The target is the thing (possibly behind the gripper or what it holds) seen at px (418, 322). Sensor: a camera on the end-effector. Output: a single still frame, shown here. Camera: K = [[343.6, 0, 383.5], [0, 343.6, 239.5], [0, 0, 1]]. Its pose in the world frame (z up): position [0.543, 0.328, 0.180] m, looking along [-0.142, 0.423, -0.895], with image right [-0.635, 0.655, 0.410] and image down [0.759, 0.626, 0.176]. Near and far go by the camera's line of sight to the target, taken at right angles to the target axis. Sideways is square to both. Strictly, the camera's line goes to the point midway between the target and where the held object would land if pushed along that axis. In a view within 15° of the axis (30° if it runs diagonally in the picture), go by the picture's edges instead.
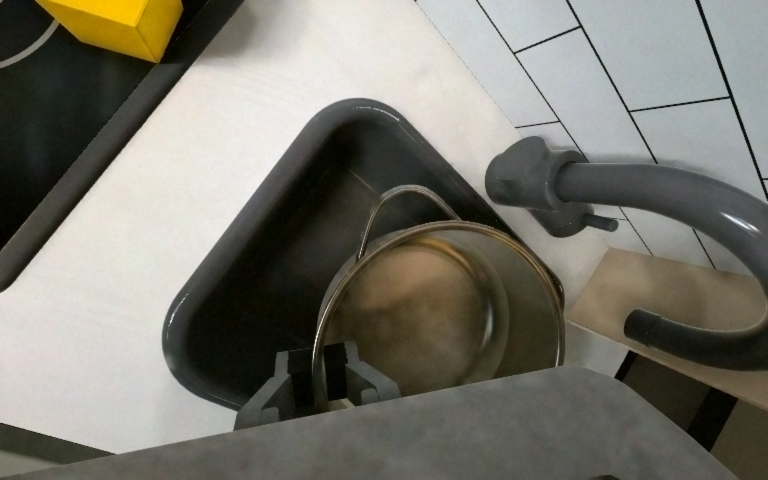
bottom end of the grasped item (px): [411, 322]

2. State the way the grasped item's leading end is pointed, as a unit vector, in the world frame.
[-0.03, 0.20, -0.98]

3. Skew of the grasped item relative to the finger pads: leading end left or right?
left

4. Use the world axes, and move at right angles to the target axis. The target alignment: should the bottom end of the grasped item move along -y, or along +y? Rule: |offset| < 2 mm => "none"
+y

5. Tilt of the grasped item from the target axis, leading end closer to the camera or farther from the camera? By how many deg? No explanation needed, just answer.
farther, 12 deg
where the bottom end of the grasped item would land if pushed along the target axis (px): [404, 316]

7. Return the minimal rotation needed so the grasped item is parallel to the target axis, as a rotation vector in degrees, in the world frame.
[-12, -2, 0]

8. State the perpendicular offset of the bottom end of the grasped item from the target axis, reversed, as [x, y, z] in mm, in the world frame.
[-2.8, 11.0, 0.0]
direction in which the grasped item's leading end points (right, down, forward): [-0.25, -0.07, 0.97]

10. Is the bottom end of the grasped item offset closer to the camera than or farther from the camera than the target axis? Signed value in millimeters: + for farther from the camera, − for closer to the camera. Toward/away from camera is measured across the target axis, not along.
-11
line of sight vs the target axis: 38 deg
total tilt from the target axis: 12 deg
